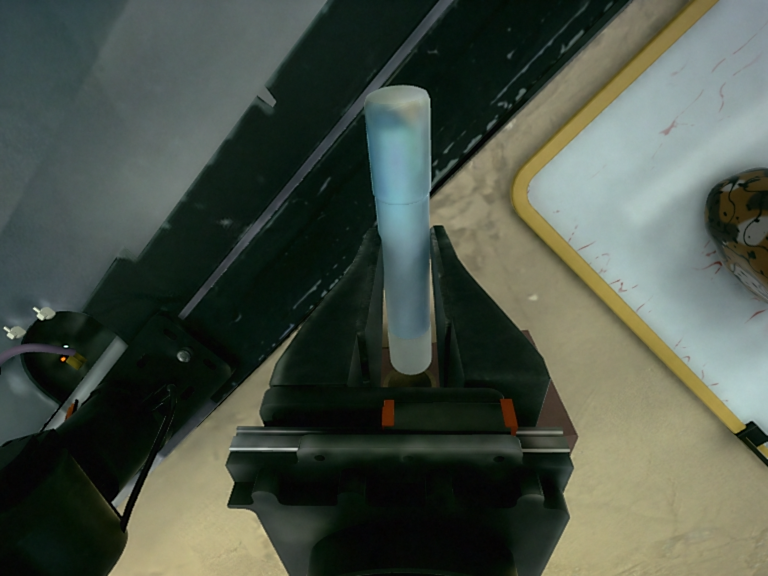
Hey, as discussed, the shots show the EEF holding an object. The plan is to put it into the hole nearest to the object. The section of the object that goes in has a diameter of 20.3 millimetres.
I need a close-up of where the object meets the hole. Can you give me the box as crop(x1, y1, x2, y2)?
crop(320, 230, 520, 430)
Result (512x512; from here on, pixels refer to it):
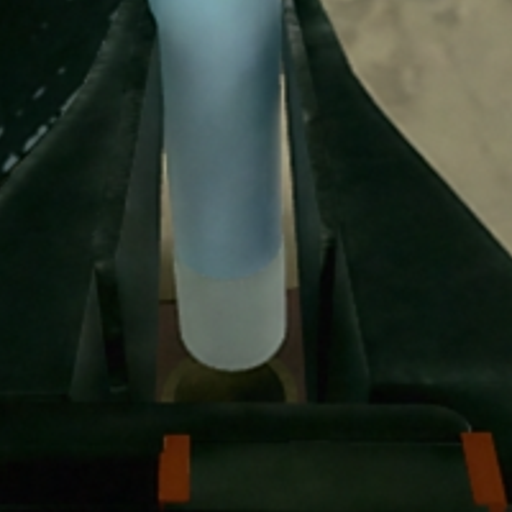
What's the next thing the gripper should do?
Swing the object's rear end 3.4 deg toward the viewer, pivoting on its leading end. Move the object 2.1 mm to the left and 2.2 mm toward the viewer. Then slide it straight in.
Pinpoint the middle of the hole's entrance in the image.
[229, 398]
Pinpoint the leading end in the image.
[233, 333]
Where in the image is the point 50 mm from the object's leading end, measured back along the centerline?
[222, 135]
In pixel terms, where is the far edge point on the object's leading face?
[229, 296]
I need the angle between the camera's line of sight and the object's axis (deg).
41.0 deg
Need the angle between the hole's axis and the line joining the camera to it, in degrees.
34.2 deg
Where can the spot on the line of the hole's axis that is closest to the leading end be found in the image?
[223, 343]
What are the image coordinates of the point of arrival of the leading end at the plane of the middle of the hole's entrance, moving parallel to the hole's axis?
[238, 388]
